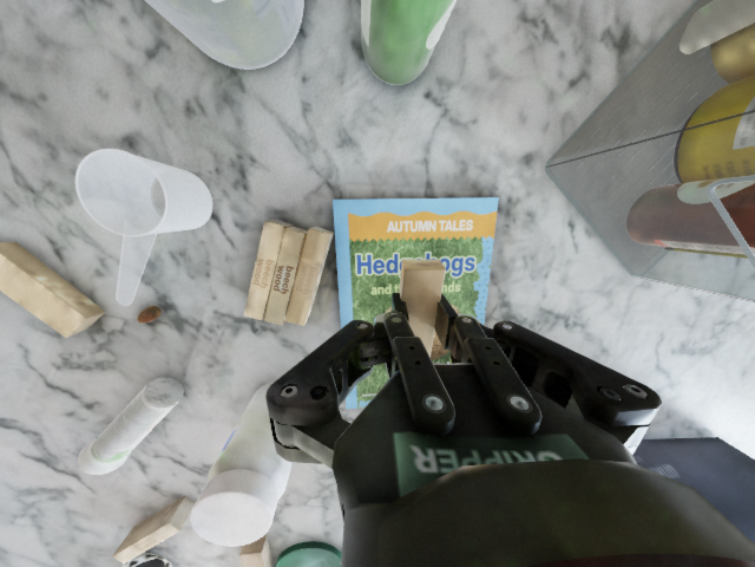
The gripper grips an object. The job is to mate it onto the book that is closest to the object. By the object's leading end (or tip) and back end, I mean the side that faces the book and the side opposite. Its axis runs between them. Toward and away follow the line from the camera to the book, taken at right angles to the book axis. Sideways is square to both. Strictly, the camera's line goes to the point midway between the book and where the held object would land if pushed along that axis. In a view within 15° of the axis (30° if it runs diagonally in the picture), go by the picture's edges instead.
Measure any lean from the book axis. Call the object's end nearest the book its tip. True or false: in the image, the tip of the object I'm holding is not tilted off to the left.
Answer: True
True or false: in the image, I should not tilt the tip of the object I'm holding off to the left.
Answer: False
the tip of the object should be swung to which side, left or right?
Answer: left
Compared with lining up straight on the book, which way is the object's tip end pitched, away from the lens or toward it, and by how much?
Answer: Toward the lens, 9°
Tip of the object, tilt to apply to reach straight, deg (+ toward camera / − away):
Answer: -9°
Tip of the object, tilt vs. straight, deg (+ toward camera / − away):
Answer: 9°
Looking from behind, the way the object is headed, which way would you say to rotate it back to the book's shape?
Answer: Counterclockwise.
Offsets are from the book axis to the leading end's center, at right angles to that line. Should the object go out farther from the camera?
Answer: Yes
